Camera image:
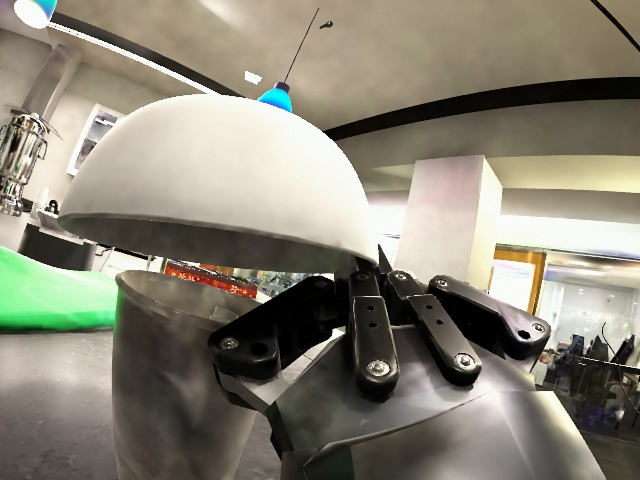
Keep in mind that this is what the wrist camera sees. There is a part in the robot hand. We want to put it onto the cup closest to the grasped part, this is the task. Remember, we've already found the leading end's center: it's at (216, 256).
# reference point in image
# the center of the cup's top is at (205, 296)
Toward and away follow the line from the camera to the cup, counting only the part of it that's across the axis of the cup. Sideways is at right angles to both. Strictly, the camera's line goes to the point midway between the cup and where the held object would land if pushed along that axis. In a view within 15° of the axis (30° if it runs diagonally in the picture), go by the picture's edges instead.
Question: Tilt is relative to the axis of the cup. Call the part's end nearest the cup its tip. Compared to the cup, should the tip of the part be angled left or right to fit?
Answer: Left.
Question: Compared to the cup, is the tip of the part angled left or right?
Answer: Right.
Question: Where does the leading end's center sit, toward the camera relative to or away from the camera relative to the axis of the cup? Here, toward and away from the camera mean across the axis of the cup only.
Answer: Away
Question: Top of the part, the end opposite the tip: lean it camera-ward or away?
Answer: Camera-ward
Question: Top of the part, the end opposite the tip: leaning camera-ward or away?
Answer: Away
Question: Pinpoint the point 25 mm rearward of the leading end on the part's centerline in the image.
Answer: (222, 212)
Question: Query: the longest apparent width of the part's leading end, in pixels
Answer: 324
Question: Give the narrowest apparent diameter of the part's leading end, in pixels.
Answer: 38
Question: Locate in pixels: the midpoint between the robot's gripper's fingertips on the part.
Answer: (363, 258)
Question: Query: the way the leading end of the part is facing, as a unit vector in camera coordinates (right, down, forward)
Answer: [-0.08, 0.98, -0.18]
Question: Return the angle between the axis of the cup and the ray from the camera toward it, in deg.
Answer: 80
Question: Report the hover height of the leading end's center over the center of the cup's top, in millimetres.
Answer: 19.7
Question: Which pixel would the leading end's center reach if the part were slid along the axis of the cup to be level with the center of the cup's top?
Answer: (206, 291)
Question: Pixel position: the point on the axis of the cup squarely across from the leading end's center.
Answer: (215, 258)
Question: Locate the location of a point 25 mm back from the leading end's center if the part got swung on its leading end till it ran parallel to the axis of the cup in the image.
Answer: (229, 213)
